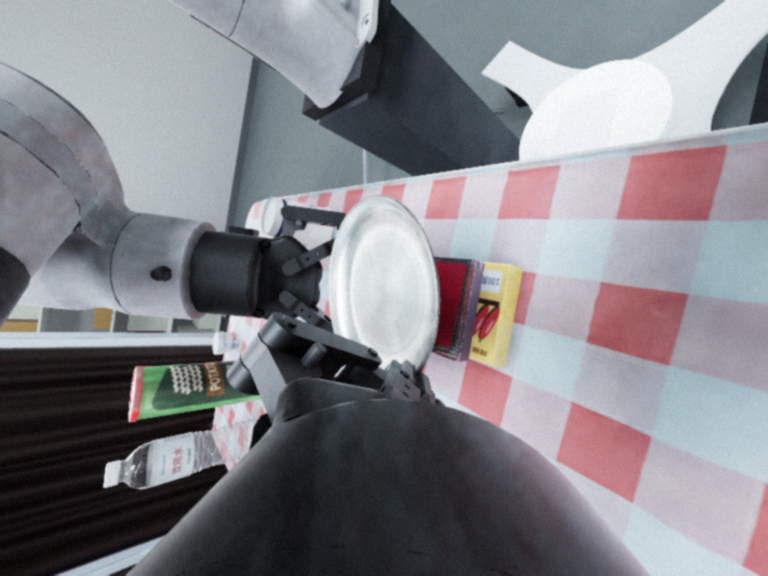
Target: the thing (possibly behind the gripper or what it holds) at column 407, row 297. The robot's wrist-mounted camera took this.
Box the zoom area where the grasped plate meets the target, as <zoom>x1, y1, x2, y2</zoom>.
<zoom>240, 130, 580, 470</zoom>
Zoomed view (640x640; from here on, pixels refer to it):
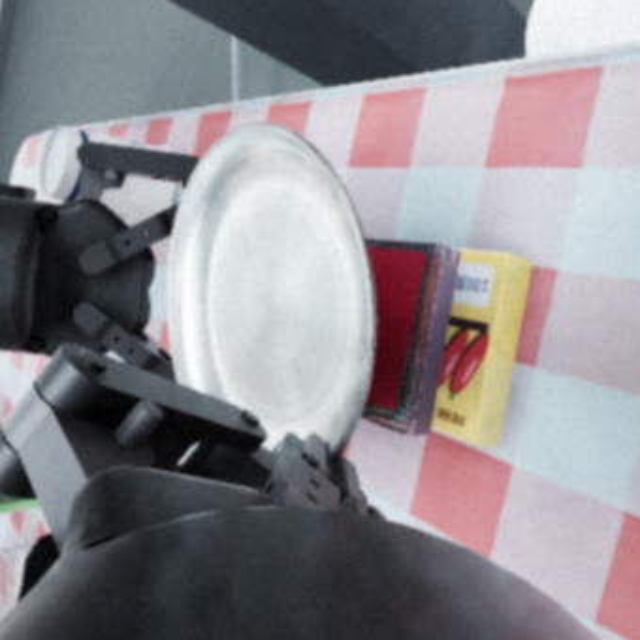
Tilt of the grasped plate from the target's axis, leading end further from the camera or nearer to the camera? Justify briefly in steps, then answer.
If it were straight, the grasped plate would be seen about 47° from end-on
It's seen about 55° from end-on
Its tail end leans 55 - 47 = 8° further from the camera, so its leading end points nearer to the camera
=> nearer
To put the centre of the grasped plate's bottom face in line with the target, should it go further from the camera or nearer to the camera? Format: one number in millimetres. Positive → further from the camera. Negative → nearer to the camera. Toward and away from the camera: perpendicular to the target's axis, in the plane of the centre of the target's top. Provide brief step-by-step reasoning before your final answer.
Leading end at (273, 308), target at (316, 315)
Gap along the axis ≈ 46.3 mm
Pushed straight on, it lands at (347, 318)
Its miss has a component of 31.0 px nearer to the camera
Scale that way ≈ 1.61 px/mm
Offset = 31.0 / 1.61 = 19.3 mm
=> 19.3
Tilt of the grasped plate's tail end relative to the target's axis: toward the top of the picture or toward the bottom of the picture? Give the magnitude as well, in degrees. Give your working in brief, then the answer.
Leading end at (273, 308)
10 mm back along its center line: (252, 309)
If it were straight, that would be at (254, 306)
The difference has a component of 3.6 px toward the bottom of the picture
At about 2.57 px/mm, that's 3.6 / 2.57 = 1.4 mm
Its tail end leans asin(1.4 / 10) = 8° that way, so its leading end points toward the top of the picture
=> down, 8°
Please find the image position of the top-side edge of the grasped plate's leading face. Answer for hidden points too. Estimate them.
(274, 176)
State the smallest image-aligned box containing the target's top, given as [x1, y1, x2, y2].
[224, 227, 448, 438]
